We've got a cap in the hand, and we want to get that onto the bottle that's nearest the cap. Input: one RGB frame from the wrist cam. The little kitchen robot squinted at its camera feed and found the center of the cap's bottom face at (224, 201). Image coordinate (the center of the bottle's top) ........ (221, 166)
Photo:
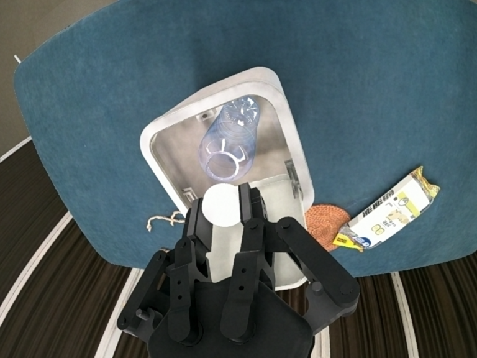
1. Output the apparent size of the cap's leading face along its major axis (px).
42 px
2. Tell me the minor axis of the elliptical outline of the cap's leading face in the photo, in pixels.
35 px
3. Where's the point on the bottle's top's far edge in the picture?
(217, 179)
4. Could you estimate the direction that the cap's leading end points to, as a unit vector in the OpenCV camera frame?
[0.05, -0.45, 0.89]
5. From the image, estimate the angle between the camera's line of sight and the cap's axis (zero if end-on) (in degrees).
33°
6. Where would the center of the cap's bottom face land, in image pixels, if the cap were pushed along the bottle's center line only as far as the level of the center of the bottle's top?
(232, 172)
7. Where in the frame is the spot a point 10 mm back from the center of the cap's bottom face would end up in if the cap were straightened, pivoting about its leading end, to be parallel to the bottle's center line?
(222, 210)
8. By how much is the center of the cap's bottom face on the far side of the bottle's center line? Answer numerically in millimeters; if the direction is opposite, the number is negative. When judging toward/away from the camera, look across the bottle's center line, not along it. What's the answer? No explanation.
+2
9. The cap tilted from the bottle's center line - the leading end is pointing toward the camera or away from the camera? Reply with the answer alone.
away
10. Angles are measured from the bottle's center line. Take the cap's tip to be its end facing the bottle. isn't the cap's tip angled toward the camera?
no
